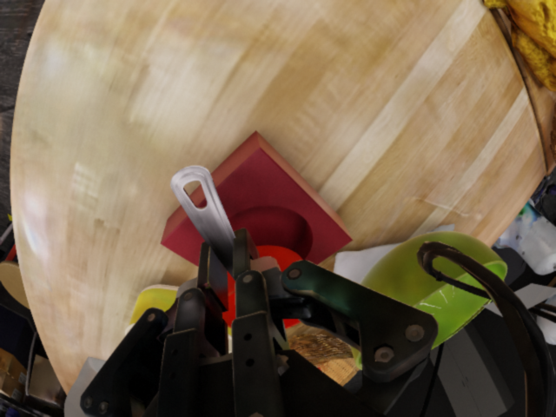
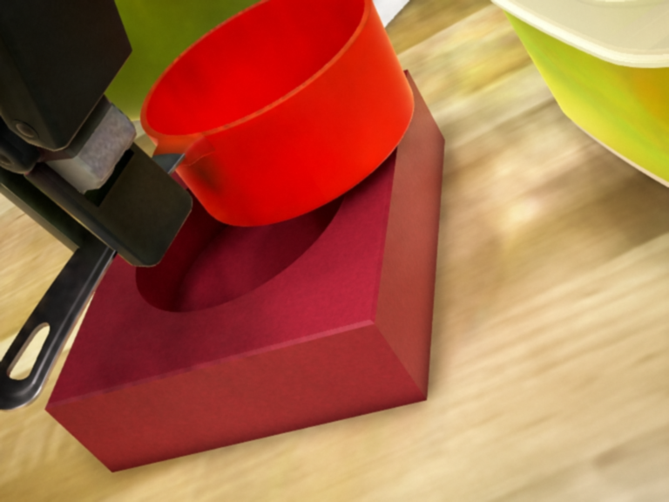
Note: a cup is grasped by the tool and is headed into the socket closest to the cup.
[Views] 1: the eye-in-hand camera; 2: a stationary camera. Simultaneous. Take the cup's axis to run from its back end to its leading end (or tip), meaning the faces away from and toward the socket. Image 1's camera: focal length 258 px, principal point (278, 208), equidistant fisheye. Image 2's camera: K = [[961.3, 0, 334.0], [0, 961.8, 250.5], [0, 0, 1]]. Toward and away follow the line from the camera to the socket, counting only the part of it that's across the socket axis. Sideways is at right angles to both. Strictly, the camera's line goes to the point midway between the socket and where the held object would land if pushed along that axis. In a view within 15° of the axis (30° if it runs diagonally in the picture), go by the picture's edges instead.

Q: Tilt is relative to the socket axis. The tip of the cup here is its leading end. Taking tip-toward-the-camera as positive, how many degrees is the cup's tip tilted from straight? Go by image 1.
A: 2 degrees
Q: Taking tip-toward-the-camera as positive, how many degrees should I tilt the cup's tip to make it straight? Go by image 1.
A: -2 degrees
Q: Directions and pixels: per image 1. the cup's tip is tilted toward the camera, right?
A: yes
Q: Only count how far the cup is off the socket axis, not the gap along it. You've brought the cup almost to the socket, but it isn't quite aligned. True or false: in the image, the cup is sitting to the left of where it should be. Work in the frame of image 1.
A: True
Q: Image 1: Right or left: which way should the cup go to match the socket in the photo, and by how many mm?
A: Right, 4.8 mm
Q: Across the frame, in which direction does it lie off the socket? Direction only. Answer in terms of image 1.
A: left
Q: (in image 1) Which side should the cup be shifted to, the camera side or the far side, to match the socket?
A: The camera side, 28.6 mm.
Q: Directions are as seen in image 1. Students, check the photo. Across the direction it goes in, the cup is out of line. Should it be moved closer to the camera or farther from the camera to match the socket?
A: Closer
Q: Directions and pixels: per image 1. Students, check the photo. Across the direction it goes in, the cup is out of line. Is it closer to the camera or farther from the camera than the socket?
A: Farther
